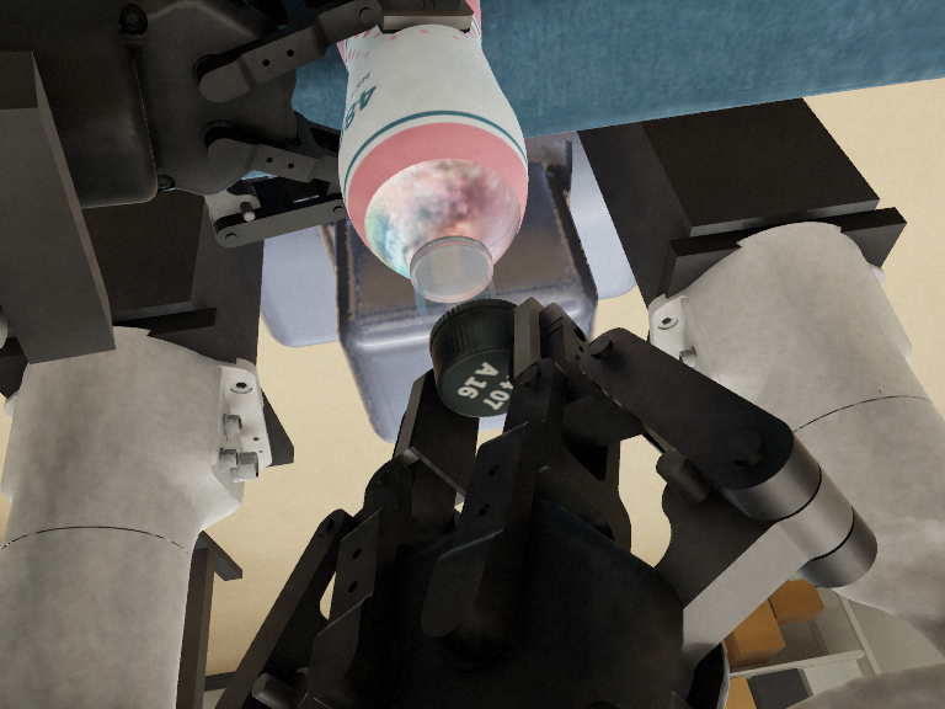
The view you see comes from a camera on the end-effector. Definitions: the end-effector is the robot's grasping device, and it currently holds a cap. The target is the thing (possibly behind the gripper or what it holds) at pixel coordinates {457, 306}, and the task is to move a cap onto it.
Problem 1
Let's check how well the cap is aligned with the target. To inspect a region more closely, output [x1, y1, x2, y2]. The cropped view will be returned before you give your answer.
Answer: [390, 240, 570, 420]
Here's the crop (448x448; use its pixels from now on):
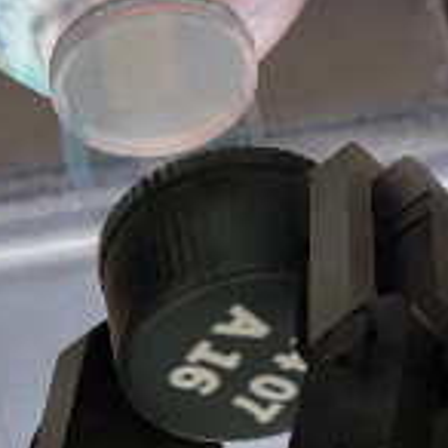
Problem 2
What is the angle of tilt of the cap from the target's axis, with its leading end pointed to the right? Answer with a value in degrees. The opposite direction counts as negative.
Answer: -1
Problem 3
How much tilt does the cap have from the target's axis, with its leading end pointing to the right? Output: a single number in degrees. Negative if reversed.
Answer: -1
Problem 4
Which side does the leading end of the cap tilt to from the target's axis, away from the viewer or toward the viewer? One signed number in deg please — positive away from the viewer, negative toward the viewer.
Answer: +6
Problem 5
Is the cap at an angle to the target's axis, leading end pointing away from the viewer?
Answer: yes
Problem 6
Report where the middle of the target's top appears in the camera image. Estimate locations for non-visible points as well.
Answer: (169, 166)
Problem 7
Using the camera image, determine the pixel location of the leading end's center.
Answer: (227, 244)
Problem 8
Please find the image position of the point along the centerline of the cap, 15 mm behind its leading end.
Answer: (248, 338)
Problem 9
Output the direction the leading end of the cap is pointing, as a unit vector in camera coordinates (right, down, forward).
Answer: [-0.15, -0.72, 0.68]
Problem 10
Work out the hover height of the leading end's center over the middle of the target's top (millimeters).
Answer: 13.8 mm
